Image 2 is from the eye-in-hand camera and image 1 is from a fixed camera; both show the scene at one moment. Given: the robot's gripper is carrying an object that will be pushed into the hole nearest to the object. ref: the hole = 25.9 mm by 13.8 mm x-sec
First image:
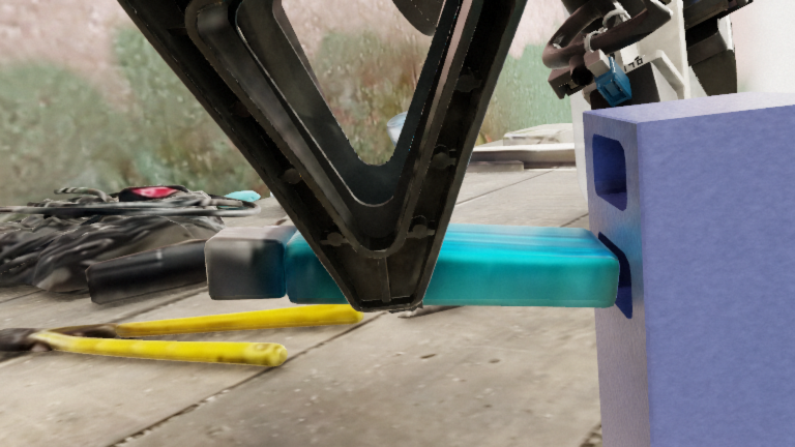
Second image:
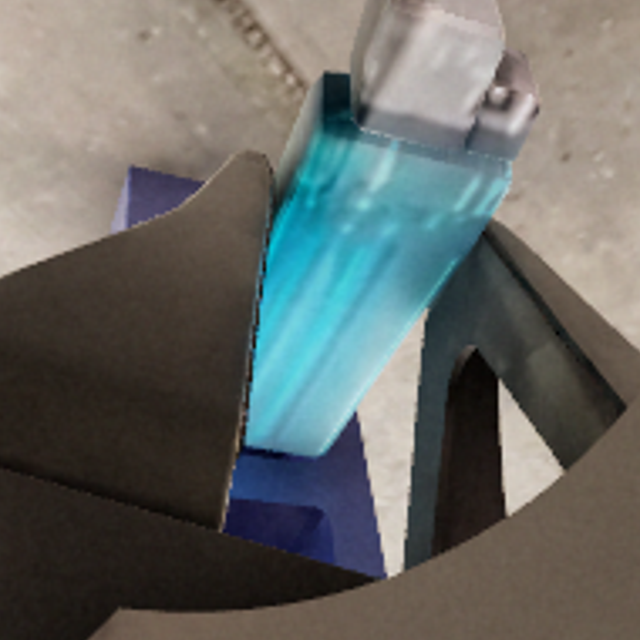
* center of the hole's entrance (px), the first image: (613, 273)
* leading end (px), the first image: (606, 267)
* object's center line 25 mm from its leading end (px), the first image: (488, 265)
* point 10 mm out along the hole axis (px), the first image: (565, 278)
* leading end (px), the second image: (253, 423)
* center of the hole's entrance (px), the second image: (243, 420)
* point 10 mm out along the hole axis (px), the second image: (263, 380)
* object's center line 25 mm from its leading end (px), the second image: (298, 330)
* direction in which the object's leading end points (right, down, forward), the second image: [-0.30, 0.65, 0.70]
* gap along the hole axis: 1.1 mm
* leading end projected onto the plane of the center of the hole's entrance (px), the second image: (251, 427)
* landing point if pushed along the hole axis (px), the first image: (611, 266)

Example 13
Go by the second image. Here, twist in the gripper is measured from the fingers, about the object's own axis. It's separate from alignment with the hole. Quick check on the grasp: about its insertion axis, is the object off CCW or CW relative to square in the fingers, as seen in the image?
CCW

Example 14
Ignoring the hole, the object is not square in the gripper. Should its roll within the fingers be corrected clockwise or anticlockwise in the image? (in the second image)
Clockwise

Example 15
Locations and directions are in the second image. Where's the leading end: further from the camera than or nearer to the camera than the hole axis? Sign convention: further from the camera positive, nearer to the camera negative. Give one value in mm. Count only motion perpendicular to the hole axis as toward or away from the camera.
-0.5

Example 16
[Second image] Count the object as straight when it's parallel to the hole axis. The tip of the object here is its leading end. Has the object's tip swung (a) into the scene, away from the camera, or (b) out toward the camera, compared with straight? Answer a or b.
a

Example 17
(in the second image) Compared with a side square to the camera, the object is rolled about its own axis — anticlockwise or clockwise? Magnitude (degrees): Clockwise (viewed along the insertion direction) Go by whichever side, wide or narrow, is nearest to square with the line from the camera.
anticlockwise, 21 degrees

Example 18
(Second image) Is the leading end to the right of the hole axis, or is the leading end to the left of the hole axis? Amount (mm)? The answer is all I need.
right, 1.6 mm

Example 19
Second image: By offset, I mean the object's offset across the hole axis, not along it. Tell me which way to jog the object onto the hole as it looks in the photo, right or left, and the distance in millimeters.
Left, 1.6 millimeters

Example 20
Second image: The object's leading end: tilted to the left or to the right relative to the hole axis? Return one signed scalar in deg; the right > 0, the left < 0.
0

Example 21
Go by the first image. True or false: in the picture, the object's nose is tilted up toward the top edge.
False

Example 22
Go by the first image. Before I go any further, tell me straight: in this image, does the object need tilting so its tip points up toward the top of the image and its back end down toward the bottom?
Yes

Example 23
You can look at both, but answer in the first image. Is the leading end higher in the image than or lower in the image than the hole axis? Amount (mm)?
higher, 1.4 mm

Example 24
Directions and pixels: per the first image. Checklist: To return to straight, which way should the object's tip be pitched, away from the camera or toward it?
The tip should be pitched 6° toward the camera.
